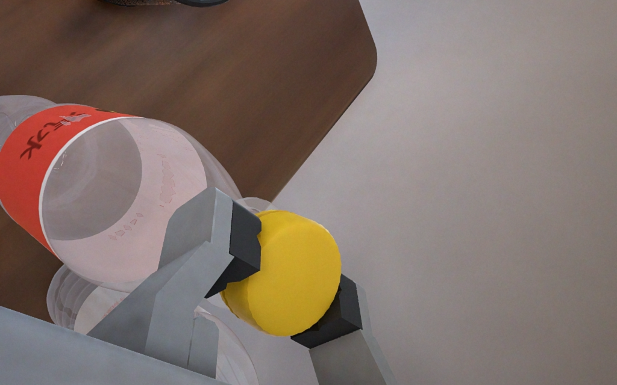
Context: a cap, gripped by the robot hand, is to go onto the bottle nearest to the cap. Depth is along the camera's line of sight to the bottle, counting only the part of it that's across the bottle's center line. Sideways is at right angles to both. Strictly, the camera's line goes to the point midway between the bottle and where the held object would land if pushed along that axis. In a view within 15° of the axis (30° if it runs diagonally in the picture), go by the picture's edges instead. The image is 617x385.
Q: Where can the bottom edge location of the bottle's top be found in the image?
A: (221, 309)

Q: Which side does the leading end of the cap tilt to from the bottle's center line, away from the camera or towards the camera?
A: away

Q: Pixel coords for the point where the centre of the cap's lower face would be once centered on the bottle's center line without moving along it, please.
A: (267, 264)

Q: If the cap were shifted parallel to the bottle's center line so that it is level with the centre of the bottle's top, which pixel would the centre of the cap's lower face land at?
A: (247, 255)

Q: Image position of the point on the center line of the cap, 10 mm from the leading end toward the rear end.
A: (288, 275)

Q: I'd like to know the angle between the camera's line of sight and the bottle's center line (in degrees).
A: 44°

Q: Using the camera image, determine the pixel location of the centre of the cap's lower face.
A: (267, 264)

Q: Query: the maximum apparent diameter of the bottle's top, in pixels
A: 118 px

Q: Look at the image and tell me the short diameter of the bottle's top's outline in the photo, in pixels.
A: 84 px

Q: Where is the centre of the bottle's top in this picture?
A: (247, 255)

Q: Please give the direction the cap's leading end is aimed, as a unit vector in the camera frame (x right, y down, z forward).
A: [-0.61, -0.15, 0.78]

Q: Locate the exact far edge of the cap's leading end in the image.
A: (305, 283)

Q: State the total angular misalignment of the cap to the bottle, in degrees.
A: 10°
